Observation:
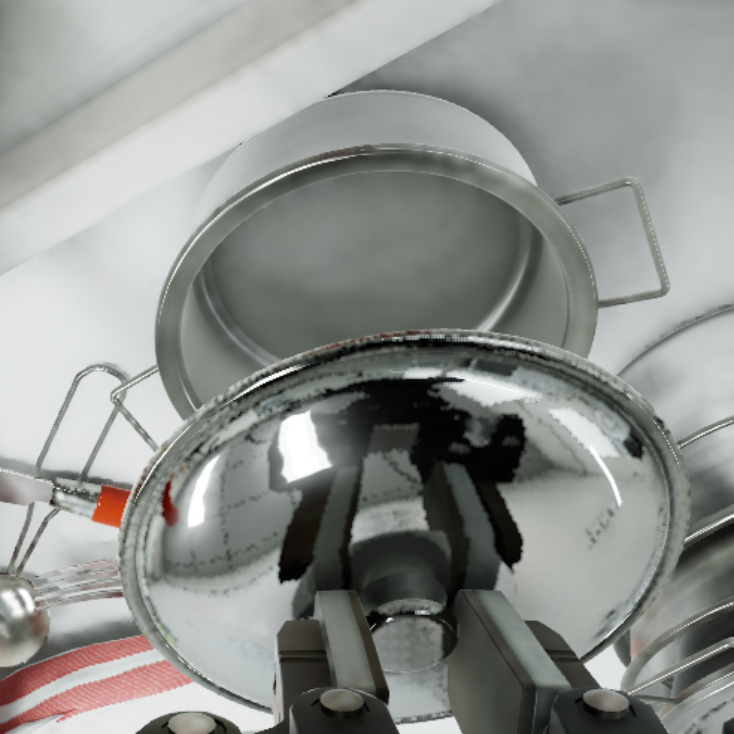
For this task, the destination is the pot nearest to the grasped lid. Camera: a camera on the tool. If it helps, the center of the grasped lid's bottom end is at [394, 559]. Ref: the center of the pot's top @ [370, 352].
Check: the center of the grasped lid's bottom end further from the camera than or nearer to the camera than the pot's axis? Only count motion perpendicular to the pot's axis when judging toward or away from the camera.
nearer
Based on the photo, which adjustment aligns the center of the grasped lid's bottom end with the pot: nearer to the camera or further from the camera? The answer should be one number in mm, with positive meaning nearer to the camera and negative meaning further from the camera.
-15
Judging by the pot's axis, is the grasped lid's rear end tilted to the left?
no
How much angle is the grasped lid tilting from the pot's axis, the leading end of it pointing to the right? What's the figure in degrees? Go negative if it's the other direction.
-3
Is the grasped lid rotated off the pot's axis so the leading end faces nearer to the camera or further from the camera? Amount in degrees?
4 degrees further
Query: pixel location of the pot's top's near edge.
[352, 150]
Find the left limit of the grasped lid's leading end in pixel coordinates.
[126, 593]
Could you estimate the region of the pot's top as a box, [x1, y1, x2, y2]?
[153, 146, 600, 498]
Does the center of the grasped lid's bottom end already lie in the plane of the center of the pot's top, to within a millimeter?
no
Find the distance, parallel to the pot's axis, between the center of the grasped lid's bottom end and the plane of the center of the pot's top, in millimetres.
73 mm
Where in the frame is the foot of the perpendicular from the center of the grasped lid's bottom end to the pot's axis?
[393, 611]
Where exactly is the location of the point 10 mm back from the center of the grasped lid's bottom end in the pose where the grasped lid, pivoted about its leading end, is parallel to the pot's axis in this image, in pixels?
[398, 606]
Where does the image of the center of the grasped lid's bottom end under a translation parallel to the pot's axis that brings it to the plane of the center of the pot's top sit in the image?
[370, 296]
